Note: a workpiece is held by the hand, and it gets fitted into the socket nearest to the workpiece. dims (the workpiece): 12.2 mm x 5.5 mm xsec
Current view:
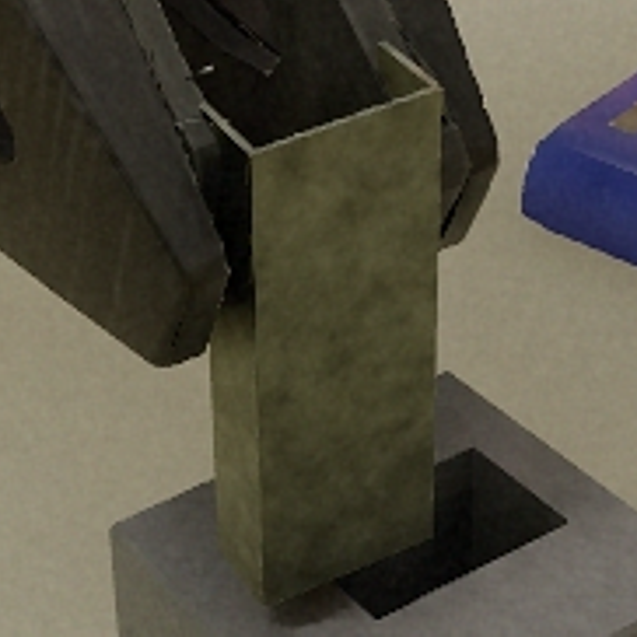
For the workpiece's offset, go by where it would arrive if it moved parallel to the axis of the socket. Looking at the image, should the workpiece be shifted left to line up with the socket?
No
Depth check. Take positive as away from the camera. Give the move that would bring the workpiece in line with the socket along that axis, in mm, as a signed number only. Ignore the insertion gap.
+5
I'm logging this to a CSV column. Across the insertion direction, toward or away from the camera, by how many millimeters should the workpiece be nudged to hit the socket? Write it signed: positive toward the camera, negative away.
-5
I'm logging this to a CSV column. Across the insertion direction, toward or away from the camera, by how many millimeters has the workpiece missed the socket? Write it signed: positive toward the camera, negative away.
5
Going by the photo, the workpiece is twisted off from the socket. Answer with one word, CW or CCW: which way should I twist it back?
CCW
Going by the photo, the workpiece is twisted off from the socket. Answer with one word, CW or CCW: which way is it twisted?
CW
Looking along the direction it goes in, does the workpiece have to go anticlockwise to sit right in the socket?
Yes
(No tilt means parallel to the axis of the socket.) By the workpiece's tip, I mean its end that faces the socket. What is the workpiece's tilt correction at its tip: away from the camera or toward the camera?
The tip needs 5° toward the camera.
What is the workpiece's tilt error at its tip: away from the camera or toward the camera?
The tip is off by 5° away from the camera.
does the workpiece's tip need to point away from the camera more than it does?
no
